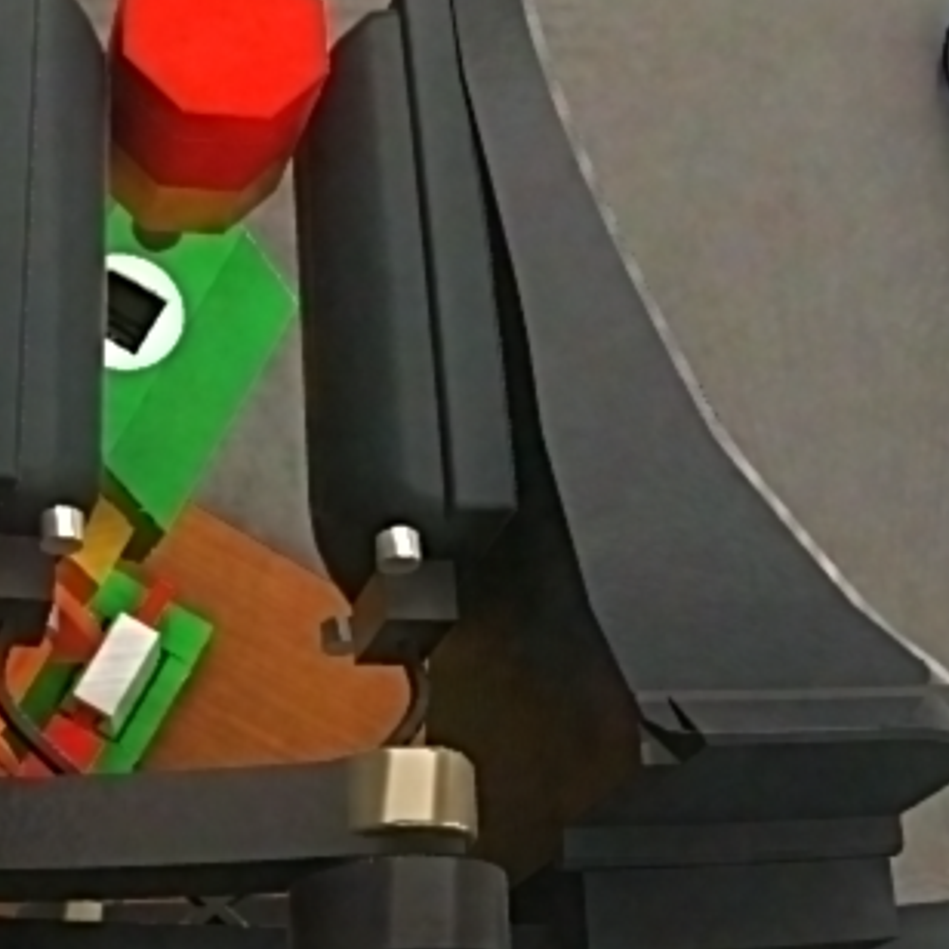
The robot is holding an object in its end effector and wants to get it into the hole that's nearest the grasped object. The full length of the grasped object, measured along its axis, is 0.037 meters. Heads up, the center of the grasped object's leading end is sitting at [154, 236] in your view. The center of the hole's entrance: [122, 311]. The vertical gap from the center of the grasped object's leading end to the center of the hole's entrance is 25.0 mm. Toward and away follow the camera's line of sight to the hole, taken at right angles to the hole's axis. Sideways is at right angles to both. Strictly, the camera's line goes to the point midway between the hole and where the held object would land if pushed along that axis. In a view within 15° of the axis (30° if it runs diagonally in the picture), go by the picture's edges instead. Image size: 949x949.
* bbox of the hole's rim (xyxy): [80, 270, 164, 351]
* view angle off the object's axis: 28 degrees
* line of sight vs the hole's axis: 24 degrees
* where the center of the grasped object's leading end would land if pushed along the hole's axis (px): [113, 333]
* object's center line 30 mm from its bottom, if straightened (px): [217, 82]
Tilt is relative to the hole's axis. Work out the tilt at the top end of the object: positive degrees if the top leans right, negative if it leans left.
-2°
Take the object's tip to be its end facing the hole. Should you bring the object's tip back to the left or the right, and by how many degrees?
The left, 2°
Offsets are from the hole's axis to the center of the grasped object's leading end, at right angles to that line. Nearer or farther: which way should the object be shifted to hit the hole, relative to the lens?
Farther
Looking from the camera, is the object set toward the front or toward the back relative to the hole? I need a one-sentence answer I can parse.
It is set toward the front.
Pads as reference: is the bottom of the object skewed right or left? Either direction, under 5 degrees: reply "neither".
neither
